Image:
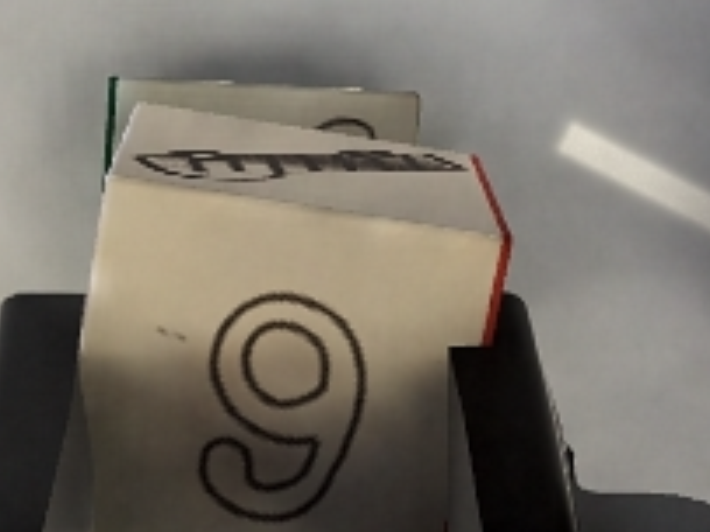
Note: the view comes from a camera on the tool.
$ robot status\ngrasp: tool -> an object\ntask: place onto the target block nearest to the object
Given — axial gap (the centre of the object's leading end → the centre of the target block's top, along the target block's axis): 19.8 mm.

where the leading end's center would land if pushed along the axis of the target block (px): (283, 267)
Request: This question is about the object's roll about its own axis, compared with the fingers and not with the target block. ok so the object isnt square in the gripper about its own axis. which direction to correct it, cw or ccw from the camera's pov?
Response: ccw
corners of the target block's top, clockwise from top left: (107, 73), (422, 91), (404, 391), (90, 371)
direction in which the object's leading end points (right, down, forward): [0.00, -0.21, 0.98]
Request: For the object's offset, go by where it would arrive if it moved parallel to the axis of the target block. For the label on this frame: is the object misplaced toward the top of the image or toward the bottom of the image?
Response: Bottom
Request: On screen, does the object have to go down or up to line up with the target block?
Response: Up
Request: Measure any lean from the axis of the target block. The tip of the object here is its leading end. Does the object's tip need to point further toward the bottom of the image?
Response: Yes
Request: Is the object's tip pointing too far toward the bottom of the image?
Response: No
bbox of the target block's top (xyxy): [90, 73, 422, 391]
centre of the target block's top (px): (255, 232)
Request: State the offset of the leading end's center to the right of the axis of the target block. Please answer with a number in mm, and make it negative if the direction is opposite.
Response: 2.8
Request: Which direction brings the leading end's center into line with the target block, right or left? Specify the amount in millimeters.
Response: 2.8 mm left
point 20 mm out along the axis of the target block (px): (249, 243)
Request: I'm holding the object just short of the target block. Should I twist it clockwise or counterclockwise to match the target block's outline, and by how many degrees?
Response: Counterclockwise, 5.9 degrees.
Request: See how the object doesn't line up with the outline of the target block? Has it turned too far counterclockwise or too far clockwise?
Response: clockwise
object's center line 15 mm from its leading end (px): (281, 332)
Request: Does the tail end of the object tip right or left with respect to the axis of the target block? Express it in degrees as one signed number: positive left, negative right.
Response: -1.5
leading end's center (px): (279, 282)
